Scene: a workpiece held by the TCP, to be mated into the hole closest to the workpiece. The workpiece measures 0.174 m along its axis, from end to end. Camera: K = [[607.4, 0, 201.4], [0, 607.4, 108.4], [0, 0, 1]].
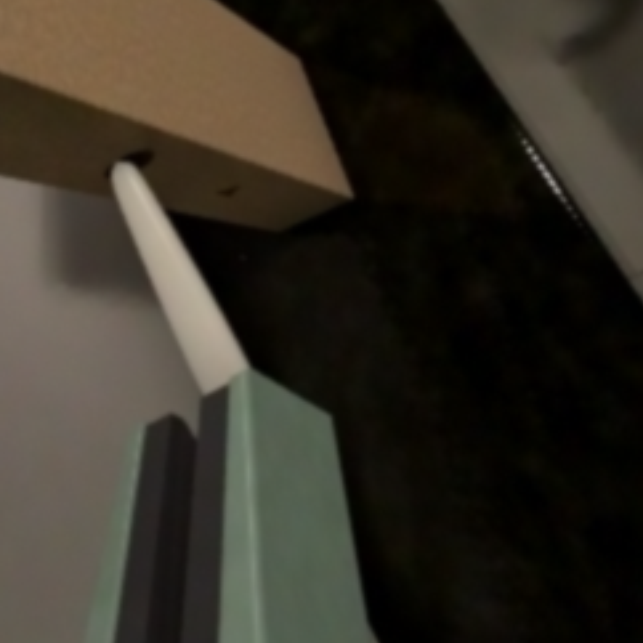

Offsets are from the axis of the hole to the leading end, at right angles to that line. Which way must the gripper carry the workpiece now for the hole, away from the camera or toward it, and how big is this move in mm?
Away from the camera, 4.3 mm.
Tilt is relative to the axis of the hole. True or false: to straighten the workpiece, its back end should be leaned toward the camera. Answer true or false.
true
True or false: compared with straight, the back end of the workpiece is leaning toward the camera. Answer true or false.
false
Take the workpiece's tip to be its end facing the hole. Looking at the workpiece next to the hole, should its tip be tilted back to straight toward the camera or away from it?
Its tip should be tilted back away from the camera.
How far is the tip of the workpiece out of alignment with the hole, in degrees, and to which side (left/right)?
14.0 degrees, left
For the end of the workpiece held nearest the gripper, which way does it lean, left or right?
right
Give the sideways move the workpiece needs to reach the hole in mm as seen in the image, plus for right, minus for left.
+2.3 mm
